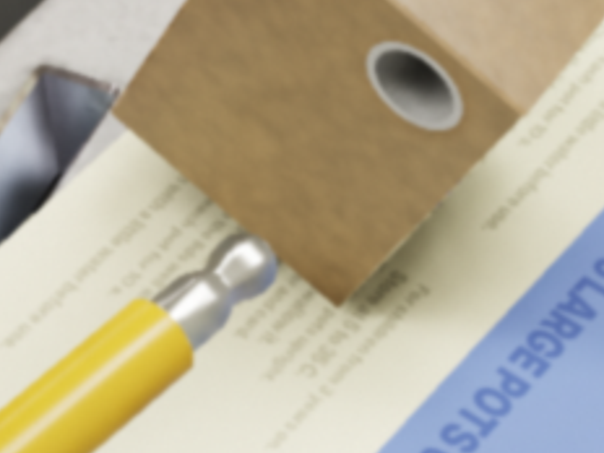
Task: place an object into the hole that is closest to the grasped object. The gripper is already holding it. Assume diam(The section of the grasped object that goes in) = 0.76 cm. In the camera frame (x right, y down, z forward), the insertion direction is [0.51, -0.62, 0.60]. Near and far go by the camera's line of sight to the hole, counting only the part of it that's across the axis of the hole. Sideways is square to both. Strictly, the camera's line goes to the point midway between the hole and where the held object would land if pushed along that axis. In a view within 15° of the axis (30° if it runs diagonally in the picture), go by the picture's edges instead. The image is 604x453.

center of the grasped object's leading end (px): (262, 250)
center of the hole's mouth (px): (414, 86)
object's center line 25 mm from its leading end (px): (47, 431)
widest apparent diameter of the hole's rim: 93 px
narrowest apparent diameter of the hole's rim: 53 px
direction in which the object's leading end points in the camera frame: [0.66, -0.55, 0.52]
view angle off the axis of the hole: 56°
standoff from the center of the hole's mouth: 23.1 mm
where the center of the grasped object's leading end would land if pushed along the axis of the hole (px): (406, 82)
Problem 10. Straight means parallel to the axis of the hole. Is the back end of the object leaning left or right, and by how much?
Left, 8°
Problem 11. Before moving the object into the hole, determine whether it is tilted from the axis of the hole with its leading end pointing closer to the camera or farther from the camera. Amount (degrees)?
closer, 5°
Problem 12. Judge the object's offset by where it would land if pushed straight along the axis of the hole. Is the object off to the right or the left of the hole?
It's off to the left.
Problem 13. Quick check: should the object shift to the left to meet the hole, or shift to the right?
It should shift to the right.
